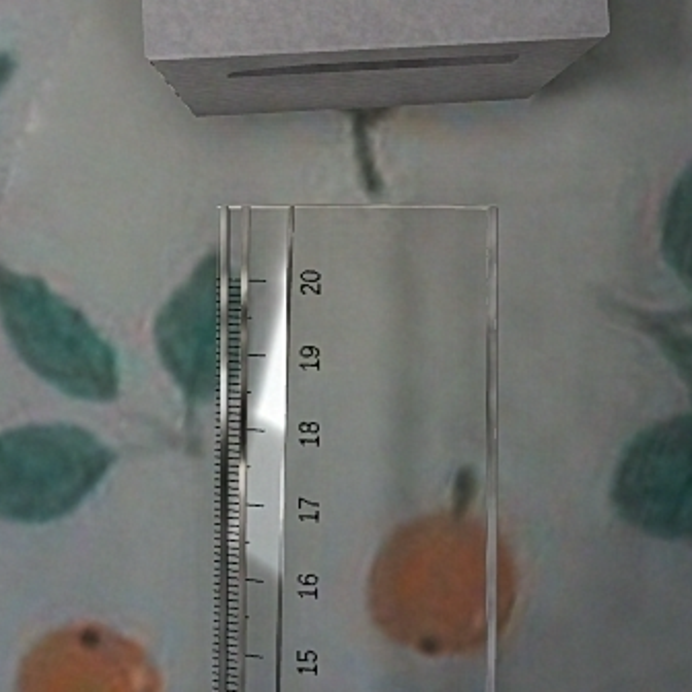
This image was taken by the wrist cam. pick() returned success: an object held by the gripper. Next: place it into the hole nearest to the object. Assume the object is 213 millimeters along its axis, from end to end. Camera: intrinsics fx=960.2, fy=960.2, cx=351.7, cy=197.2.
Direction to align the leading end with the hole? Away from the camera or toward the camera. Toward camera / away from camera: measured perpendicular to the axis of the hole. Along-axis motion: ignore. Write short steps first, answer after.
Leading end at (354, 202), hole at (373, 65)
Gap along the axis ≈ 19.8 mm
Pushed straight in, it lands at (346, 55)
Its miss has a component of 12.3 px toward the camera
Scale that way ≈ 1.52 px/mm
Offset = 12.3 / 1.52 = 8.1 mm
Answer: Away
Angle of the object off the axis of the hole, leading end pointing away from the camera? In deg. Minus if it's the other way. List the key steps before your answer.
If it were straight, the object would be seen about 86° from end-on
It's seen about 89° from end-on
Its rear end leans 89 - 86 = 3° away from the camera, so its leading end points toward the camera
Answer: -3
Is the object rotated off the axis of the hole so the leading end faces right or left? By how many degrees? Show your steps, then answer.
Leading end at (354, 202)
50 mm back along its center line: (353, 584)
If it were straight, that would be at (378, 590)
The difference has a component of 24.7 px left
At about 7.7 px/mm, that's 24.7 / 7.7 = 3.2 mm
Its rear end leans asin(3.2 / 50) = 4° that way, so its leading end points right
Answer: 4° right
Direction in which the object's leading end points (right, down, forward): [0.00, -1.00, 0.02]
